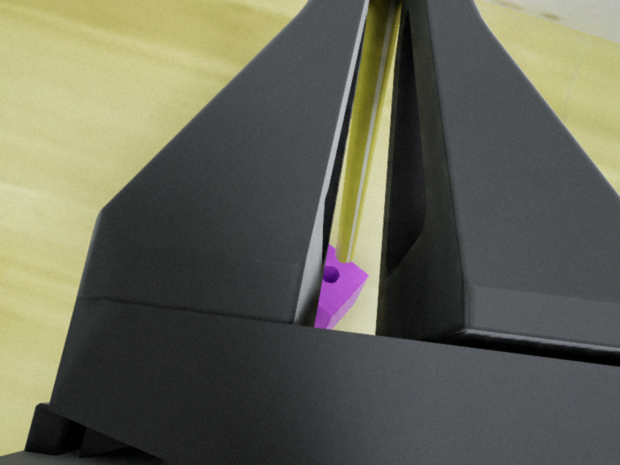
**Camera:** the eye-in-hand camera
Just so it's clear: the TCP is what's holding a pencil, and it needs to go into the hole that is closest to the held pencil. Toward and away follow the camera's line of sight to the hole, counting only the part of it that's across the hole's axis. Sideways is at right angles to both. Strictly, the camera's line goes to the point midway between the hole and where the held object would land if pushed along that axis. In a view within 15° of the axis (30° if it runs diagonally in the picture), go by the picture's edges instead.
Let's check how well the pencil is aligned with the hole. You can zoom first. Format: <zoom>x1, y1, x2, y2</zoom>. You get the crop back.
<zoom>260, 210, 410, 360</zoom>
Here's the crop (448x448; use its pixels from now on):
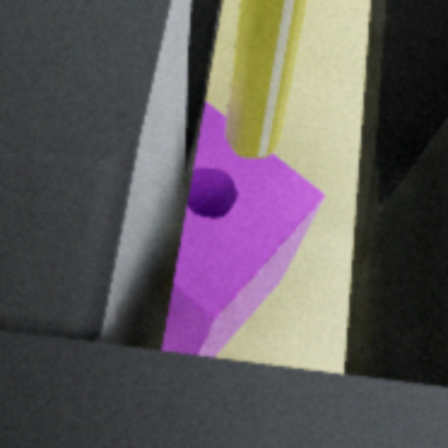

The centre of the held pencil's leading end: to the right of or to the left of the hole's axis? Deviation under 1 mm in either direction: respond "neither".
Right

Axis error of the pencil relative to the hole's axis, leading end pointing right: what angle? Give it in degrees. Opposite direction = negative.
6

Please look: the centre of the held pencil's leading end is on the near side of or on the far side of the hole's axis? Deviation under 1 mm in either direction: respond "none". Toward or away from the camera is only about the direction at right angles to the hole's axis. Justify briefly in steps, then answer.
Leading end at [252, 134], hole at [209, 192]
Gap along the axis ≈ 27.3 mm
Pushed straight in, it lands at [217, 222]
Its miss has a component of 25.2 px to the near side
Scale that way ≈ 5.85 px/mm
Offset = 25.2 / 5.85 = 4.3 mm
Final answer: Near side

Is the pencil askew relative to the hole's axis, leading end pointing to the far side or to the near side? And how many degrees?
5° to the far side

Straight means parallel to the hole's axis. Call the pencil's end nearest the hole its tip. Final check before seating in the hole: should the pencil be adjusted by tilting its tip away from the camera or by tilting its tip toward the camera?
It should be adjusted by tilting its tip 5° toward the camera.
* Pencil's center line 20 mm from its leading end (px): [264, 61]
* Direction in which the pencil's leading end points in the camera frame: [-0.01, 0.49, 0.87]
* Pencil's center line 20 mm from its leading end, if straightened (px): [284, 56]
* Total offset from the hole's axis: 5.2 mm
